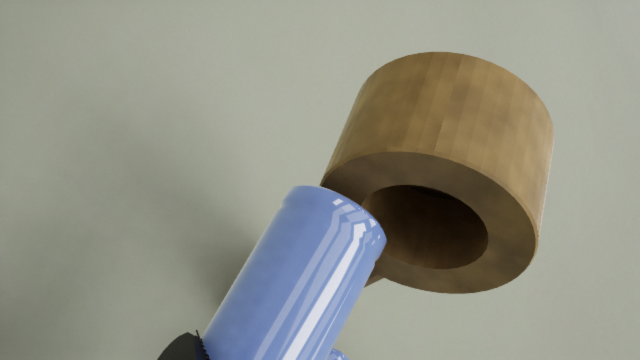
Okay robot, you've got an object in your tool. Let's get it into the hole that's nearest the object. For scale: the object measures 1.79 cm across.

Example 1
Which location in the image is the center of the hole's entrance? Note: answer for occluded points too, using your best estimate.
[422, 229]

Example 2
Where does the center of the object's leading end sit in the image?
[339, 213]

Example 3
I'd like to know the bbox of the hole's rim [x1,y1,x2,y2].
[359, 184, 487, 269]

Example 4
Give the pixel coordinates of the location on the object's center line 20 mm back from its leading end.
[279, 321]

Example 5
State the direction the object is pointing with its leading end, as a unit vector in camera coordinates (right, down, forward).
[0.46, -0.81, 0.36]

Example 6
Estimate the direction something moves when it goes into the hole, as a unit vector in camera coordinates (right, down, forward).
[0.31, -0.73, 0.61]

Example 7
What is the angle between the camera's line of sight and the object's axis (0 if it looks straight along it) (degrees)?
70.2°

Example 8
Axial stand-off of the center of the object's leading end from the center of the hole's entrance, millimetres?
3.6 mm

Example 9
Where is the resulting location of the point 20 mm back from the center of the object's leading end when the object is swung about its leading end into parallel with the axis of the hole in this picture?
[298, 317]

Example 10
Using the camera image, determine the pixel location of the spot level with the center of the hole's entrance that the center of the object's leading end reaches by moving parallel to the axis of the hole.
[345, 197]

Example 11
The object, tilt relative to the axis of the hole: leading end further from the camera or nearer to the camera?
Nearer

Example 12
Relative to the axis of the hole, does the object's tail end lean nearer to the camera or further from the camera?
Further

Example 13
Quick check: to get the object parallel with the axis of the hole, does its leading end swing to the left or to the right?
Left

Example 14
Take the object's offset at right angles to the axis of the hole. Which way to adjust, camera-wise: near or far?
Far.

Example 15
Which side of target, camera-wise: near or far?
Near.
